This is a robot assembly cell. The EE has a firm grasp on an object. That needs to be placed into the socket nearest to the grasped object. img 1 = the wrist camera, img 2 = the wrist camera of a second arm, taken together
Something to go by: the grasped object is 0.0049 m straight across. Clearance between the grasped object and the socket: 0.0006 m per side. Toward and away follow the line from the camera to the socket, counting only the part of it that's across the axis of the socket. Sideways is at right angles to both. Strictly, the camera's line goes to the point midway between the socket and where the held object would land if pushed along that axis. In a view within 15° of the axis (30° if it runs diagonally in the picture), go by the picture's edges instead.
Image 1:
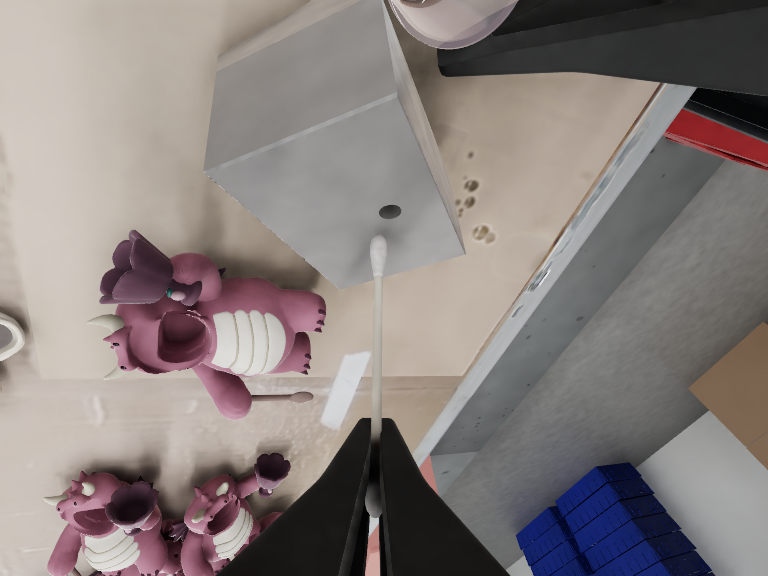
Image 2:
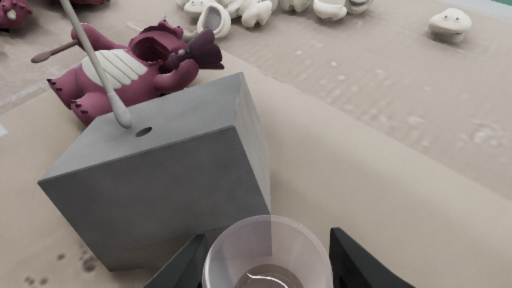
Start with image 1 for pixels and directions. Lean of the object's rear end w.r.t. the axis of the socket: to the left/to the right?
Left
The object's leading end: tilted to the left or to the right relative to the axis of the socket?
Right
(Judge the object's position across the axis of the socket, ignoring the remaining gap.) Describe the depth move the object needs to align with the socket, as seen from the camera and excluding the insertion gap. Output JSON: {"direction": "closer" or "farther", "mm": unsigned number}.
{"direction": "closer", "mm": 10}
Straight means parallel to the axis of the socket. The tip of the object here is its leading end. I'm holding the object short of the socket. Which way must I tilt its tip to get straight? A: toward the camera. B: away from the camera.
B
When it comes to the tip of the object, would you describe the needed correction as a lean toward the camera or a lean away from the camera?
Away
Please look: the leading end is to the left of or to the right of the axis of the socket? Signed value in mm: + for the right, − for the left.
-4
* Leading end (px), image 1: (378, 234)
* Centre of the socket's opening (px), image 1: (390, 212)
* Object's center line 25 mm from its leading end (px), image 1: (377, 314)
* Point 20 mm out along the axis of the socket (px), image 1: (398, 275)
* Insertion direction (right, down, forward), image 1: [-0.10, -0.88, 0.46]
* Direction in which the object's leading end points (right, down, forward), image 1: [0.00, -0.91, 0.42]
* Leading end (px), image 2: (129, 128)
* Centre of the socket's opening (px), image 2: (143, 131)
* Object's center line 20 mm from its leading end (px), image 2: (102, 75)
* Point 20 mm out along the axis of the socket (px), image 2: (113, 78)
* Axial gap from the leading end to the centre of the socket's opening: 0 mm
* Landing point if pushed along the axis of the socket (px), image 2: (129, 129)
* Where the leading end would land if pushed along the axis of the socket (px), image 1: (378, 233)
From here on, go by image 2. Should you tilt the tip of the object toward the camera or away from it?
away
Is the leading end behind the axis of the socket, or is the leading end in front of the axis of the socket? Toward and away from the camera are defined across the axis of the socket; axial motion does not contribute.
Behind
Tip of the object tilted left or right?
Left
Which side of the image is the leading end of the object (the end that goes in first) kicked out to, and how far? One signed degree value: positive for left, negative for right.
2.8°
